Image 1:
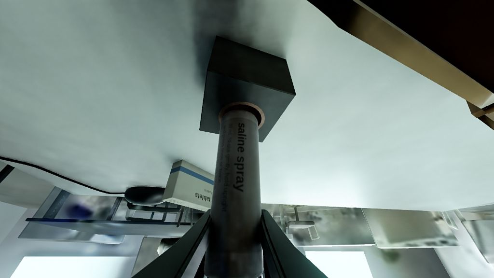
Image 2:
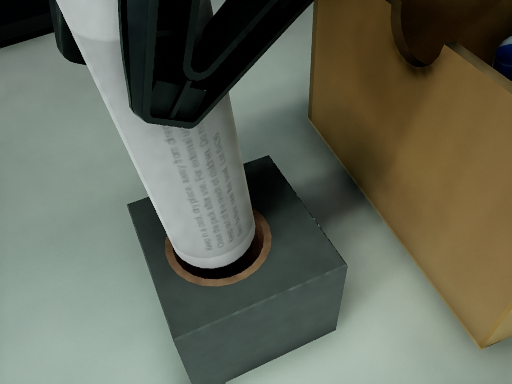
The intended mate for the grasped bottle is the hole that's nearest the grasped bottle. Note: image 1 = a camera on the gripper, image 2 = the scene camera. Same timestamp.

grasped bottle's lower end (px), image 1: (239, 120)
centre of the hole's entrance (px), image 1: (241, 119)
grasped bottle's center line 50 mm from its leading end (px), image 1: (236, 188)
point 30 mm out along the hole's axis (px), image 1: (240, 153)
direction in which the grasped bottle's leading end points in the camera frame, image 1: [0.01, -0.85, 0.52]
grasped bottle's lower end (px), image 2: (214, 234)
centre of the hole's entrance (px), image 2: (218, 239)
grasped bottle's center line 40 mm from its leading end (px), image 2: (186, 148)
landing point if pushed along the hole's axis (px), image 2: (215, 236)
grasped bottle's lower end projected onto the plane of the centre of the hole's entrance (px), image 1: (239, 119)

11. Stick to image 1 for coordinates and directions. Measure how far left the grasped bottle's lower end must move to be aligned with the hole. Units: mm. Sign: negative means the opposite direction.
-1.6

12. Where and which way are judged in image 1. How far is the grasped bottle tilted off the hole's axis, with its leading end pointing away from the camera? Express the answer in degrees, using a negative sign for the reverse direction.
-5

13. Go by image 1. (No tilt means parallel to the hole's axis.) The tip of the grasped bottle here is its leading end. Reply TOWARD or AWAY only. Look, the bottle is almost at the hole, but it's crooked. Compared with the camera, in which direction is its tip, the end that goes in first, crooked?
TOWARD

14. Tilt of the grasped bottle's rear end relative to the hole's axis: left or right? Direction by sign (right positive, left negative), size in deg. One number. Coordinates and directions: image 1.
0

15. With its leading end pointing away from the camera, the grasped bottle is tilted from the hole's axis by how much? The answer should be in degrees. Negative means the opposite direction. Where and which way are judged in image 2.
2

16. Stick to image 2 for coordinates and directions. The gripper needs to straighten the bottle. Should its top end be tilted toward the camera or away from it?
away

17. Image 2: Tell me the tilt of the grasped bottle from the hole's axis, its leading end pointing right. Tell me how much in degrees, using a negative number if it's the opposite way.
4

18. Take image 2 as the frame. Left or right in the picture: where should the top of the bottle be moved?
Right
